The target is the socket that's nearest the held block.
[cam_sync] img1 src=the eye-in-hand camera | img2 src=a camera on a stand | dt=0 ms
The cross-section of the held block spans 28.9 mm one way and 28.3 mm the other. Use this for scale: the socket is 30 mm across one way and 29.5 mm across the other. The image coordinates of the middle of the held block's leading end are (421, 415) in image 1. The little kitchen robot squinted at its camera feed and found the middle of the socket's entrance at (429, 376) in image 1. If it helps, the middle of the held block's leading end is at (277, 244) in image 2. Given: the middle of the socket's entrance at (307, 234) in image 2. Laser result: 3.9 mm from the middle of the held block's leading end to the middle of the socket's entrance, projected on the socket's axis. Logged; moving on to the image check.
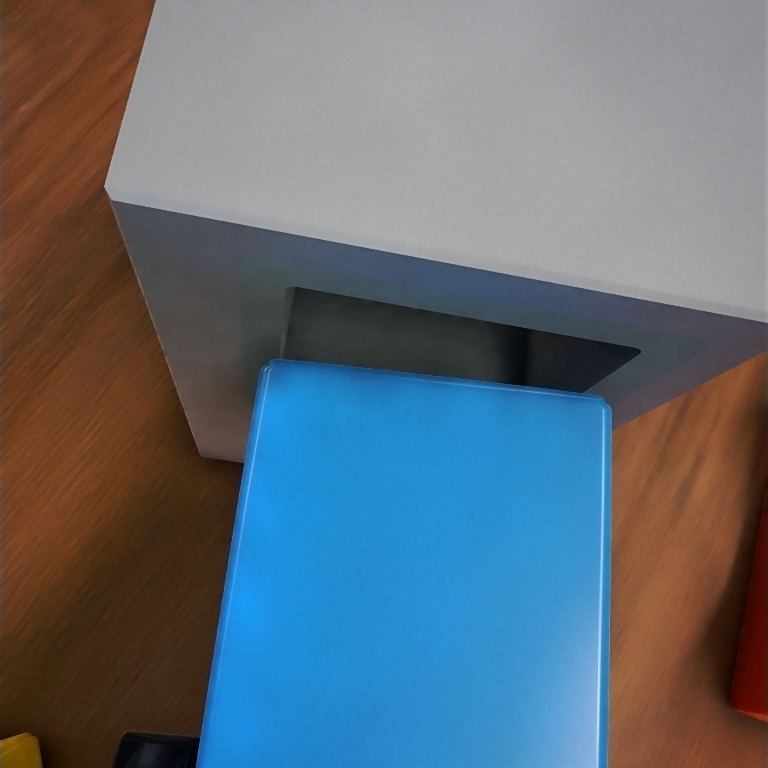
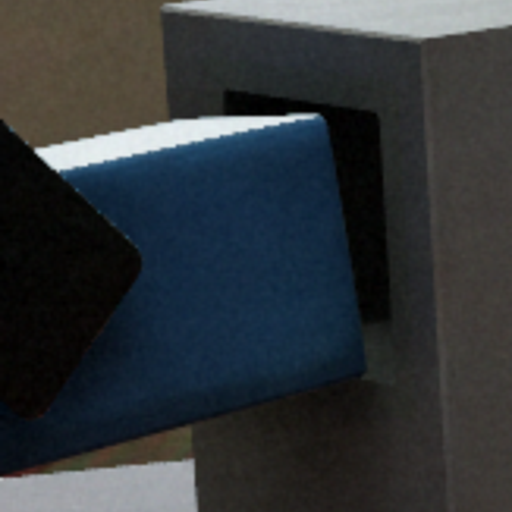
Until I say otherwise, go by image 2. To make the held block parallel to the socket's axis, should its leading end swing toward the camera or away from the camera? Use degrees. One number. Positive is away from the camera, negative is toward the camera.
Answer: -1
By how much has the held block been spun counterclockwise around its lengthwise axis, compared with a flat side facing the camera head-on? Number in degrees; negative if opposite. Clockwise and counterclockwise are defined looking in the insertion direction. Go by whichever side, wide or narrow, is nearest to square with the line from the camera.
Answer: -8
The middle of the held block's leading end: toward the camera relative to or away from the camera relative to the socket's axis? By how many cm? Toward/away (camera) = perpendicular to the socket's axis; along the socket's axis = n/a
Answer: Away, 0.04 cm
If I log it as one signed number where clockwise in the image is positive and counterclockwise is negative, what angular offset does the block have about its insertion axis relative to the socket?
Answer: -6°
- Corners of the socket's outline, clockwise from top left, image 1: (285, 284), (646, 349), (521, 434), (276, 395)
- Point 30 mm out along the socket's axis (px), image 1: (395, 706)
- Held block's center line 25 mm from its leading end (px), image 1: (395, 690)
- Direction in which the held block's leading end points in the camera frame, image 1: [0.10, -0.96, 0.28]
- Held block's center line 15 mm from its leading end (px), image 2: (163, 272)
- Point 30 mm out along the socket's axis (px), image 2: (73, 278)
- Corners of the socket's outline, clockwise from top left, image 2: (222, 88), (379, 111), (395, 386), (241, 350)
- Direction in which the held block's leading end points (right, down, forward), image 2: [0.72, -0.20, 0.66]
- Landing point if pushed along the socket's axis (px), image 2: (306, 239)
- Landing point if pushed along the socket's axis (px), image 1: (425, 377)
